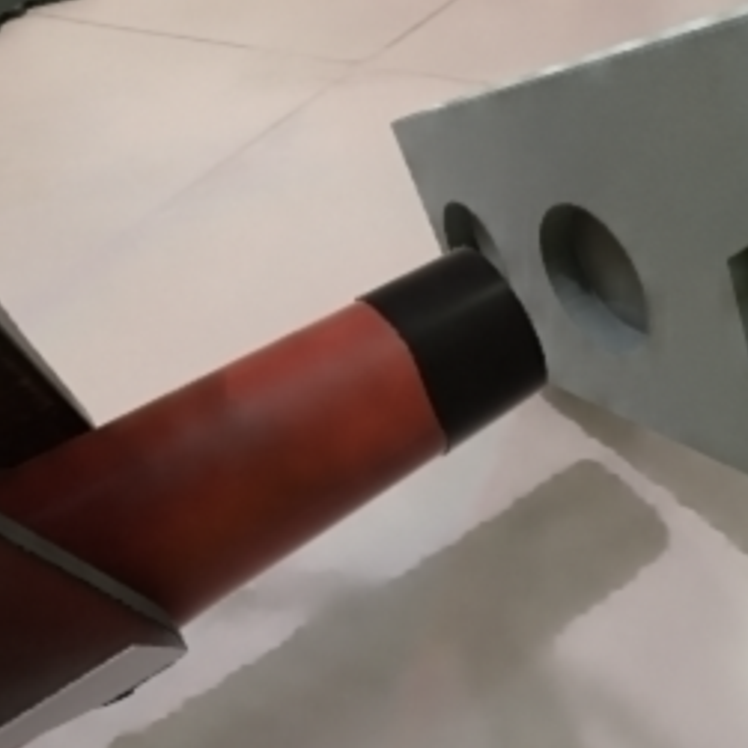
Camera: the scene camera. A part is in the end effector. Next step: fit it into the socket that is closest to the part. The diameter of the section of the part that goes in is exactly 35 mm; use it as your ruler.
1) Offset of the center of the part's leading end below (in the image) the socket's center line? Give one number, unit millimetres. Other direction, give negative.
-2.2
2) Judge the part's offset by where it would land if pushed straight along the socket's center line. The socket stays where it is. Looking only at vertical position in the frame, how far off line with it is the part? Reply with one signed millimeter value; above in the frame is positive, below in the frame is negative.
+2.2 mm
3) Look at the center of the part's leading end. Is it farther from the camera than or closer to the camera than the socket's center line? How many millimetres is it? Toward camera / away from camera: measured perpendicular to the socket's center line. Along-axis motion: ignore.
farther, 1.2 mm
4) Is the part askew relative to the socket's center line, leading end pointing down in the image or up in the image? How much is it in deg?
up, 1°
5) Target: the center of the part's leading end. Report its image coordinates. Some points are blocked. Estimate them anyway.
(498, 320)
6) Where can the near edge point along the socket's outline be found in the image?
(631, 259)
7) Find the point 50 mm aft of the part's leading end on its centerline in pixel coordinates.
(275, 448)
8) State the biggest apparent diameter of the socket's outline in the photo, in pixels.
168 px
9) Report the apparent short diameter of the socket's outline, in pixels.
83 px
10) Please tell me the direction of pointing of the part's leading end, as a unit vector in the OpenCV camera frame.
[0.81, -0.47, 0.35]
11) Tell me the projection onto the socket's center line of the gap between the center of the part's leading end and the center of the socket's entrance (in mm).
22.9 mm
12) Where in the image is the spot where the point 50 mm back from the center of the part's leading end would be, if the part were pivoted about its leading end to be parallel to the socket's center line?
(272, 444)
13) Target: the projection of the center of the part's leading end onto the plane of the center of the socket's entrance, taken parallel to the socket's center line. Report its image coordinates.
(582, 274)
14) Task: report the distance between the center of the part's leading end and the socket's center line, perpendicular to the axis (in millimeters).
2.5 mm
